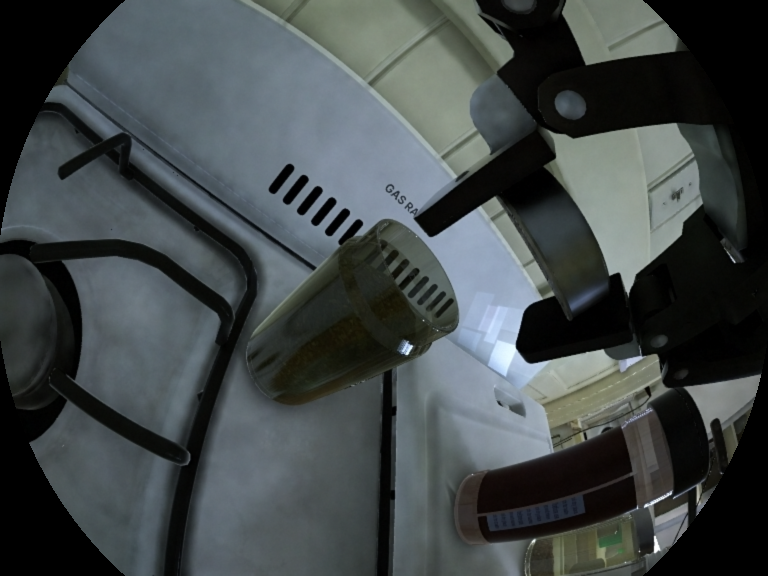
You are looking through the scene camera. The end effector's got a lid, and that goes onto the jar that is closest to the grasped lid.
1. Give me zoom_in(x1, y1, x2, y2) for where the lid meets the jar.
zoom_in(340, 90, 650, 400)
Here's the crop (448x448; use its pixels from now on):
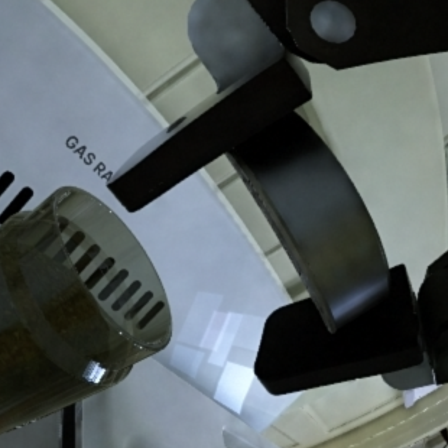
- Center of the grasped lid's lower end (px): (275, 230)
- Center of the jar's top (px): (119, 262)
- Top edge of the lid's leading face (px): (212, 134)
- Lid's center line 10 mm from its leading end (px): (316, 204)
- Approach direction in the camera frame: [-0.71, 0.49, 0.51]
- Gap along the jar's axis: 30.8 mm
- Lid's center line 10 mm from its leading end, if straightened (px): (316, 204)
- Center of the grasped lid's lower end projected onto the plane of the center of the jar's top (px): (153, 304)
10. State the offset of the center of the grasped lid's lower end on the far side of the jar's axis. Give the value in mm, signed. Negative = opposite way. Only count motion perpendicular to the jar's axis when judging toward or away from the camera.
3.9
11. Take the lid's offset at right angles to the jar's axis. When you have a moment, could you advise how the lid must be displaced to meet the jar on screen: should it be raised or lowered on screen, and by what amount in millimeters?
Raised, 11.4 mm
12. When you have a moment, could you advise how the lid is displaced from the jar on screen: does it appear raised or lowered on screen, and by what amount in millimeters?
Lowered, 11.4 mm
